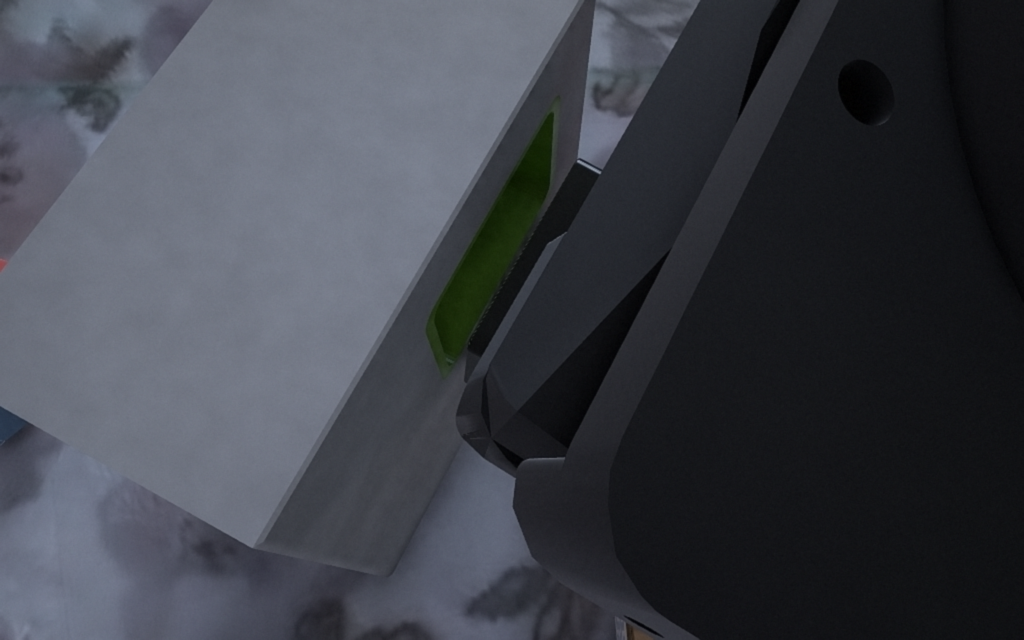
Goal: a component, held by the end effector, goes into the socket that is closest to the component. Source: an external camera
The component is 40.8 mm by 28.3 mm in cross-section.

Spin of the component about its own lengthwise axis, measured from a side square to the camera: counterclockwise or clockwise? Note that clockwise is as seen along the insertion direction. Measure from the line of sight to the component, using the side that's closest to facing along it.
Clockwise
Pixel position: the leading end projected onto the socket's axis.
(518, 253)
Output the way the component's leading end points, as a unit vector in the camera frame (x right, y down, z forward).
[-0.88, -0.48, 0.07]
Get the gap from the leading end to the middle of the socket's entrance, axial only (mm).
3.8
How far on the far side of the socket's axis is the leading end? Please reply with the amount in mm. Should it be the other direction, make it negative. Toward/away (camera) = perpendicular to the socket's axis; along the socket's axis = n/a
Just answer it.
+7.1
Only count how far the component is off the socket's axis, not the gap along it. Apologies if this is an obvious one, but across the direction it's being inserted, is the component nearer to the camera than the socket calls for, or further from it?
further
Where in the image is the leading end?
(517, 272)
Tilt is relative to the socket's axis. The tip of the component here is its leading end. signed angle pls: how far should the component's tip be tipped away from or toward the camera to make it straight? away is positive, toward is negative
+5°
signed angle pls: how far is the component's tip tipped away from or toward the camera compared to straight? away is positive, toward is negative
-5°
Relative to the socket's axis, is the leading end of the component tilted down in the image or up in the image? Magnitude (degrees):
3° up
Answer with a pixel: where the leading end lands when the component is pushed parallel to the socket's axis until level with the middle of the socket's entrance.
(499, 264)
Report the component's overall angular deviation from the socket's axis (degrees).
6
